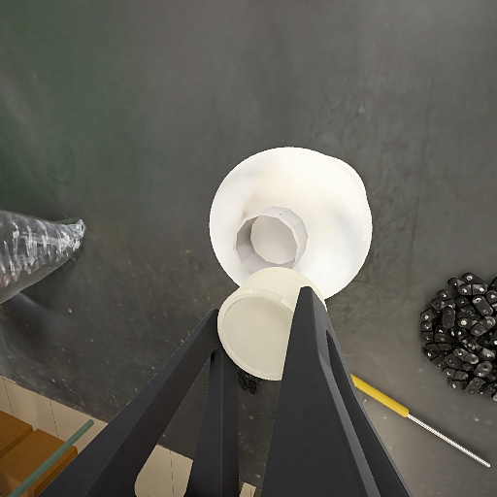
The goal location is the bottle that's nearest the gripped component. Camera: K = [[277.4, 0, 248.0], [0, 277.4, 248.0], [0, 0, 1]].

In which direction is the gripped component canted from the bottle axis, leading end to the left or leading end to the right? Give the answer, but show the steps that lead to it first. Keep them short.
Leading end at (280, 309)
20 mm back along its center line: (265, 330)
If it were straight, that would be at (268, 333)
The difference has a component of 3.0 px to the left
At about 2.58 px/mm, that's 3.0 / 2.58 = 1.2 mm
Its rear end leans asin(1.2 / 20) = 3° that way, so its leading end points to the right
So: right
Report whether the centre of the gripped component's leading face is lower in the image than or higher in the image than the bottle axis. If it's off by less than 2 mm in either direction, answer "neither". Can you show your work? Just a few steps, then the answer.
Leading end at (280, 309), bottle at (265, 247)
Gap along the axis ≈ 7.9 mm
Pushed straight on, it lands at (284, 301)
Its miss has a component of 51.7 px toward the bottom of the picture
Scale that way ≈ 2.02 px/mm
Offset = 51.7 / 2.02 = 25.6 mm
So: lower
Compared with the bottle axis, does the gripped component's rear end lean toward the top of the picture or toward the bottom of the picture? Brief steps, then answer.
Leading end at (280, 309)
20 mm back along its center line: (265, 330)
If it were straight, that would be at (268, 333)
The difference has a component of 2.2 px toward the top of the picture
At about 2.31 px/mm, that's 2.2 / 2.31 = 1.0 mm
Its rear end leans asin(1.0 / 20) = 3° that way, so its leading end points toward the bottom of the picture
So: up
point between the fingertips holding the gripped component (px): (264, 306)
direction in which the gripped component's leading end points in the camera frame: [0.40, -0.21, 0.89]
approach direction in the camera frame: [0.35, -0.26, 0.90]
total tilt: 4 deg
